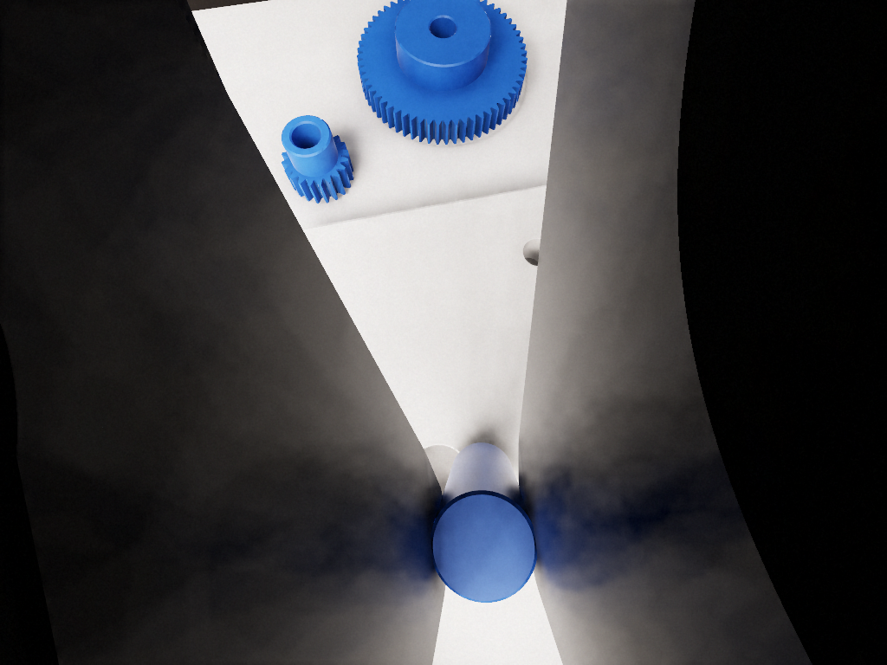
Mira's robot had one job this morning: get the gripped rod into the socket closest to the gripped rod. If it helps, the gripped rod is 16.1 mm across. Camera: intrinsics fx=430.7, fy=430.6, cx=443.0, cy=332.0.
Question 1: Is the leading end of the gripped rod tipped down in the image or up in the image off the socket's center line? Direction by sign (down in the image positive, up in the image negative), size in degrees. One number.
-9
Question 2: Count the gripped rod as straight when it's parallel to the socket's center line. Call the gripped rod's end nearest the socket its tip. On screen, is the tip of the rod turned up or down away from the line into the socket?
up
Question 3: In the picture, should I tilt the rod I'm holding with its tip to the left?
Yes
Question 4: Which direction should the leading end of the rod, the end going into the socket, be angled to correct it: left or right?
left
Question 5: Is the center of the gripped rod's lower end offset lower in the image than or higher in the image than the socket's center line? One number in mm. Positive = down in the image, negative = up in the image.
-1.0
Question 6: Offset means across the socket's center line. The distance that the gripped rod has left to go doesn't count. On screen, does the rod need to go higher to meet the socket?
No
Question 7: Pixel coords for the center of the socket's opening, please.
[439, 476]
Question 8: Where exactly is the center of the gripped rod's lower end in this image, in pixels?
[482, 473]
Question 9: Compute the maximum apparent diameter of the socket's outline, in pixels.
66
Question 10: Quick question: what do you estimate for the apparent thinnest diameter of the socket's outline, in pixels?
62
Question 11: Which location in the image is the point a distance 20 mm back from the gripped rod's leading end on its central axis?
[482, 493]
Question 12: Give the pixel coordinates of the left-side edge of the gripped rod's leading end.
[451, 472]
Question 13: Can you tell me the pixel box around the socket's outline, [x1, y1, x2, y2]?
[408, 444, 470, 510]
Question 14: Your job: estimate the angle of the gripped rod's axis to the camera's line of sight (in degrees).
12
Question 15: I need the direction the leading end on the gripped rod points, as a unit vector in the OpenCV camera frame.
[0.08, 0.10, 0.99]
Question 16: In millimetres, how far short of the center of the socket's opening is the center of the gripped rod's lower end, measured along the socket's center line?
Can't tell exactly from nearly end-on: probably 1 to 14 mm. A look from the side would settle it.
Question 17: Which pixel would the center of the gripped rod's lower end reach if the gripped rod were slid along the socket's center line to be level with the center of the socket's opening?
[480, 472]
